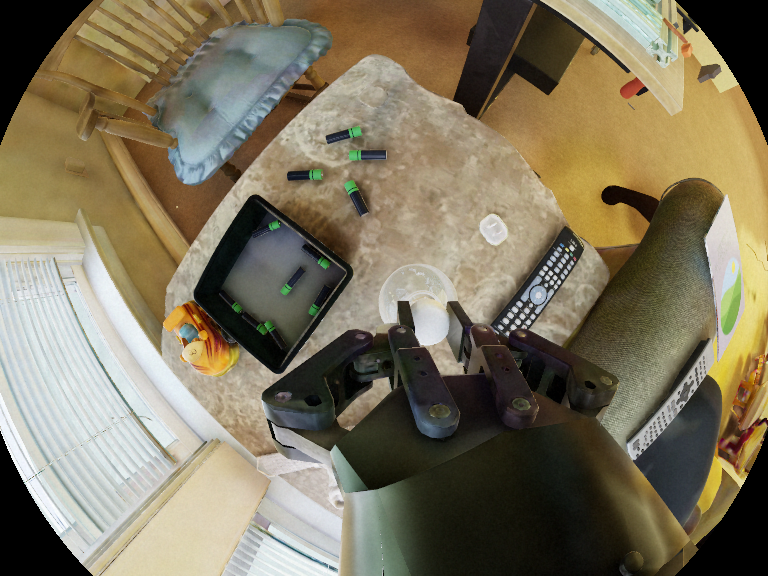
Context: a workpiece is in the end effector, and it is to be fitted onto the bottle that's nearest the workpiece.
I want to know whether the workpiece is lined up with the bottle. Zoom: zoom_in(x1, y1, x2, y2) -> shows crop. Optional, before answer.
zoom_in(390, 270, 490, 370)
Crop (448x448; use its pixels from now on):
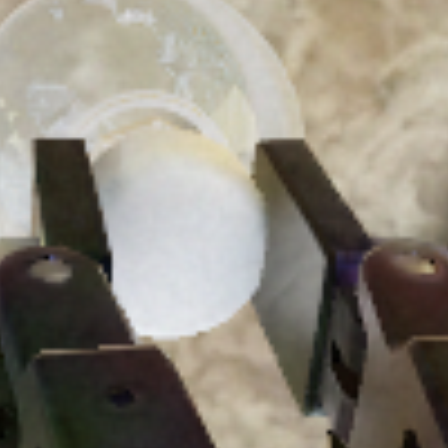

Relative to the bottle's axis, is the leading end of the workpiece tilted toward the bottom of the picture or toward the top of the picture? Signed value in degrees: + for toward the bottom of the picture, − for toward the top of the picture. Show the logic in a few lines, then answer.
Leading end at (163, 221)
10 mm back along its center line: (175, 249)
If it were straight, that would be at (171, 235)
The difference has a component of 13.9 px toward the bottom of the picture
At about 7.54 px/mm, that's 13.9 / 7.54 = 1.8 mm
Its tail end leans asin(1.8 / 10) = 10° that way, so its leading end points toward the top of the picture
Answer: -10

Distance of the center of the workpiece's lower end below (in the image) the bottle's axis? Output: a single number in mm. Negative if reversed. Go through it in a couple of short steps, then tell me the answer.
Leading end at (163, 221), bottle at (154, 197)
Gap along the axis ≈ 5.8 mm
Pushed straight on, it lands at (159, 213)
Its miss has a component of 16.0 px toward the bottom of the picture
Scale that way ≈ 6.95 px/mm
Offset = 16.0 / 6.95 = 2.3 mm
Answer: 2.3
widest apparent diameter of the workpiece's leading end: 195 px
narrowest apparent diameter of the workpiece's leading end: 177 px
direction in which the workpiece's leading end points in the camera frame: [-0.02, -0.26, 0.97]
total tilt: 11°
